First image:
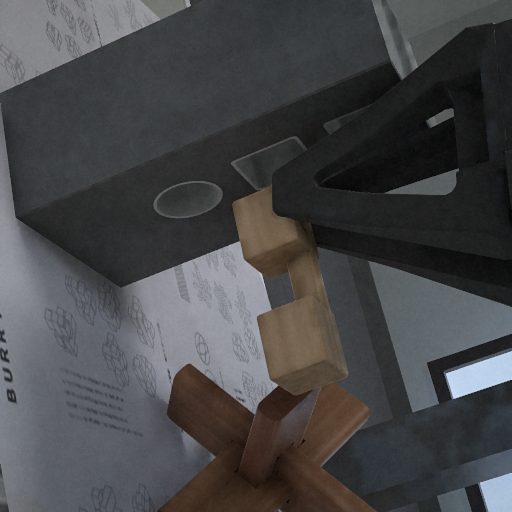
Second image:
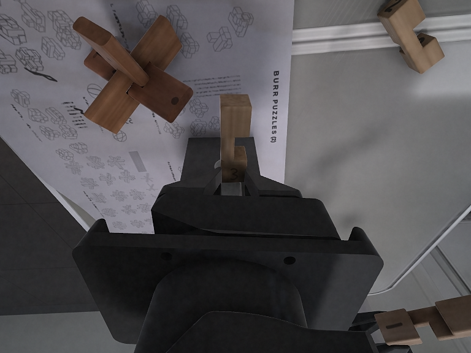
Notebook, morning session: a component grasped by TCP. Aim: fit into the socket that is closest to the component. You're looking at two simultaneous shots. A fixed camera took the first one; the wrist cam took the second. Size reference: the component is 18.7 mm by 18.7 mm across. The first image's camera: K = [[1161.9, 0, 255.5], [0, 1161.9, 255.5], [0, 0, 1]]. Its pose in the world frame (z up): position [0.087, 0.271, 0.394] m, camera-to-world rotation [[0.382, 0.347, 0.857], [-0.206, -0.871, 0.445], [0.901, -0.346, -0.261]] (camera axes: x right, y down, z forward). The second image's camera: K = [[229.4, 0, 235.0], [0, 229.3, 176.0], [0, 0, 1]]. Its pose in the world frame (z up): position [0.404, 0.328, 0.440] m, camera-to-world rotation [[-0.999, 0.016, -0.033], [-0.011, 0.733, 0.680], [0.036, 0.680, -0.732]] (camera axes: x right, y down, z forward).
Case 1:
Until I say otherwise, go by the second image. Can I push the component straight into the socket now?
Not yet. Twist the component 2.5 deg clockwise, as seen from its rear end. Shift the component 4 mm left and 4 mm closer to the camera. Then push it straight in.

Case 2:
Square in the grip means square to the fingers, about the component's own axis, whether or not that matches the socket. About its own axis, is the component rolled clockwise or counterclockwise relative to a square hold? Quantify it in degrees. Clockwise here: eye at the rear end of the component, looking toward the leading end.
counterclockwise, 5.9 deg
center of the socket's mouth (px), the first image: (276, 164)
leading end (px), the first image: (269, 202)
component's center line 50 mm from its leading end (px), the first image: (301, 342)
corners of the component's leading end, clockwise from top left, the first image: (230, 201), (283, 179), (306, 202), (255, 223)
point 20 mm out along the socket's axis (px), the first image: (289, 216)
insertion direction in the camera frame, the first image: [-0.21, -0.87, 0.45]
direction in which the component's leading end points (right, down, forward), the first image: [-0.19, -0.86, 0.47]
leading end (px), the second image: (232, 174)
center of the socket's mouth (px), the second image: (227, 191)
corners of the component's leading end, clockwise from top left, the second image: (220, 167), (242, 167), (245, 182), (221, 183)
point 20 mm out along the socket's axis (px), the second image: (227, 173)
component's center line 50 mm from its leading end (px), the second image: (234, 117)
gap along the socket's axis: 15 mm
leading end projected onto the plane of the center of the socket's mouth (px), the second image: (232, 187)
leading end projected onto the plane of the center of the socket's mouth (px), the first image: (259, 163)
